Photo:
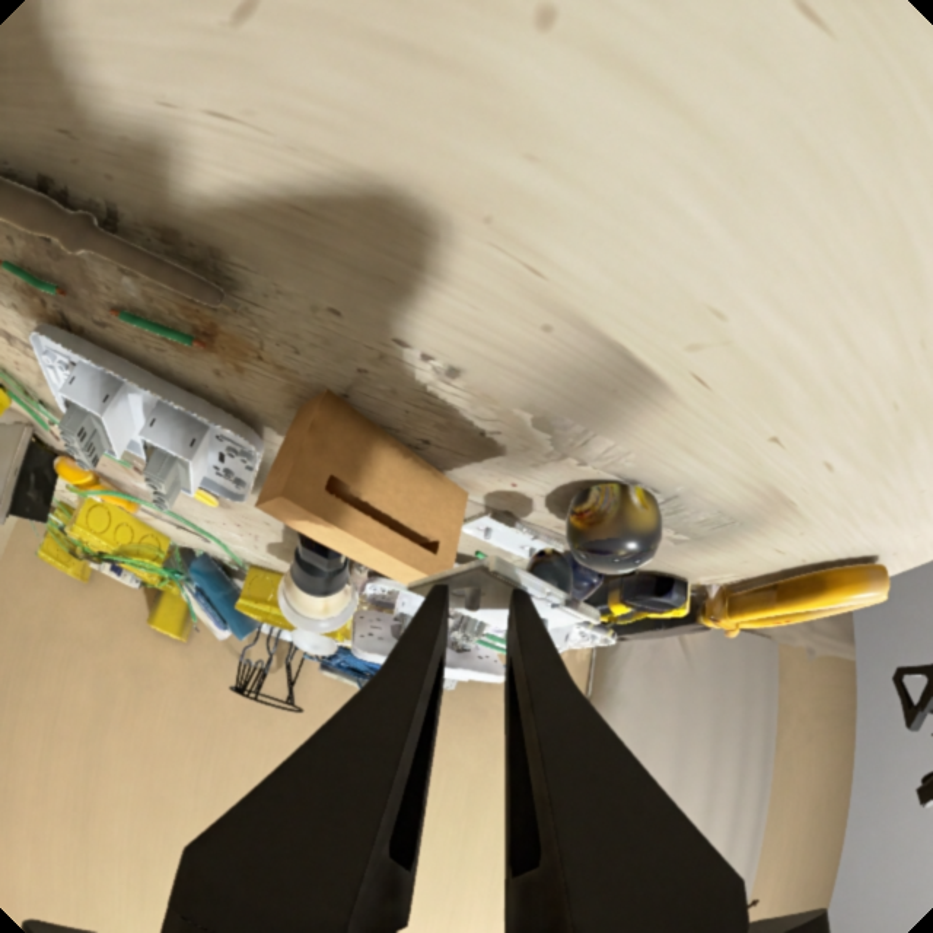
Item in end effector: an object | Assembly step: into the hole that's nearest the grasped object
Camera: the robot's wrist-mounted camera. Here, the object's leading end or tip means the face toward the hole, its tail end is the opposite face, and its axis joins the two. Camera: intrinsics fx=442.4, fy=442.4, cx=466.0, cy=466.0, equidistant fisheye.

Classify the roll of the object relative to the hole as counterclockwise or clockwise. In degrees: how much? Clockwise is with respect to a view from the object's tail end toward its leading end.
0 degrees
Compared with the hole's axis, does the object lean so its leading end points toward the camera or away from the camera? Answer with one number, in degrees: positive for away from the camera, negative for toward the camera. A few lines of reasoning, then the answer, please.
Leading end at (469, 613)
20 mm back along its center line: (532, 598)
If it were straight, that would be at (534, 611)
The difference has a component of 0.2 px away from the camera
At about 2.39 px/mm, that's 0.2 / 2.39 = 0.1 mm
Its tail end leans asin(0.1 / 20) = 0° that way
So: 0
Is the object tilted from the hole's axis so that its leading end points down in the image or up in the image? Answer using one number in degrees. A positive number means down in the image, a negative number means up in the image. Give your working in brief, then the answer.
Leading end at (469, 613)
20 mm back along its center line: (532, 598)
If it were straight, that would be at (534, 611)
The difference has a component of 13.6 px up in the image
At about 4.2 px/mm, that's 13.6 / 4.2 = 3.2 mm
Its tail end leans asin(3.2 / 20) = 9° that way, so its leading end points down in the image
So: 9
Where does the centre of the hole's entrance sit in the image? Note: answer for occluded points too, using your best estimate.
(387, 518)
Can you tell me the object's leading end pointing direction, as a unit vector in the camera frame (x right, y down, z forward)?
[-0.73, 0.37, 0.58]
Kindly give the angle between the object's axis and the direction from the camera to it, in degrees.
48 degrees
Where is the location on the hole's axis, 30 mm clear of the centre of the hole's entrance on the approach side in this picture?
(459, 503)
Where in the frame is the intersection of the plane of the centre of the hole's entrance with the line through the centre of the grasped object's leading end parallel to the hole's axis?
(396, 612)
